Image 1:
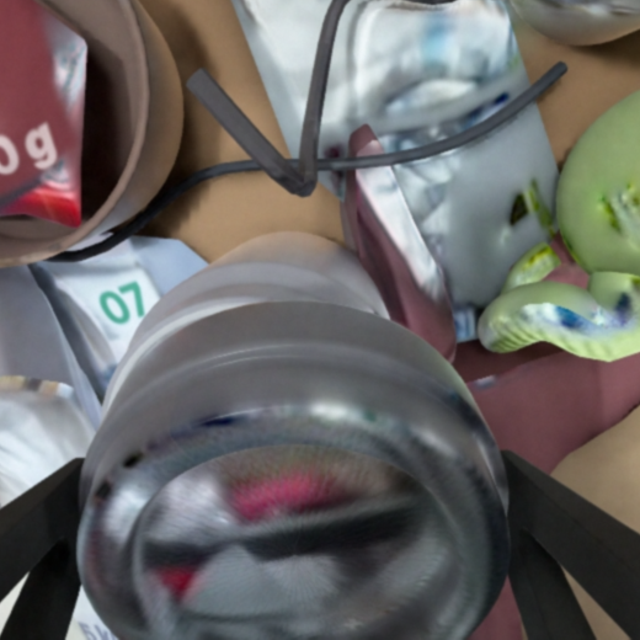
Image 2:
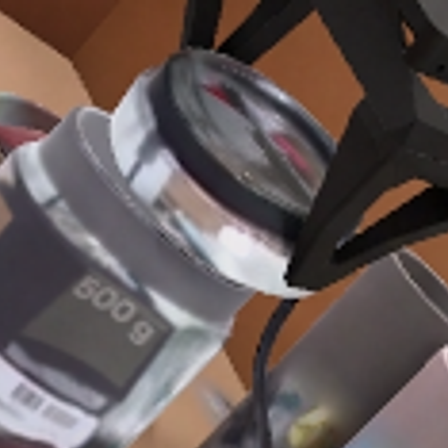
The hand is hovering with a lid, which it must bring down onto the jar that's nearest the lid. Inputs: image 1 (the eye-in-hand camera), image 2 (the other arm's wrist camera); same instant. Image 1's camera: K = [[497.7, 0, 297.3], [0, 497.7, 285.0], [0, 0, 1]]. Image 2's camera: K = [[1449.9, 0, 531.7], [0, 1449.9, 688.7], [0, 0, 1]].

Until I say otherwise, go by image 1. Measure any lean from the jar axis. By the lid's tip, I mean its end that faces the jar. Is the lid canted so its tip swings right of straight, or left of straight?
Left
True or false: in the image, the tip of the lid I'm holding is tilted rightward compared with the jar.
False
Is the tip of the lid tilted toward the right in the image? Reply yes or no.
no
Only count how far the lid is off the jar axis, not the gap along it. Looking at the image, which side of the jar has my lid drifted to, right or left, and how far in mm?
Right, 11.4 mm
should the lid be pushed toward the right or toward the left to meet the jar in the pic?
toward the left
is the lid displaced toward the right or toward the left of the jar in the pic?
toward the right
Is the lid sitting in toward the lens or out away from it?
in
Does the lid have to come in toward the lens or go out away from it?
out
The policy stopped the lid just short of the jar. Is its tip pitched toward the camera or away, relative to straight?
Its tip is pitched toward the camera.
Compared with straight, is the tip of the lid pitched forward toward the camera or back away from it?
The tip is pitched forward toward the camera.
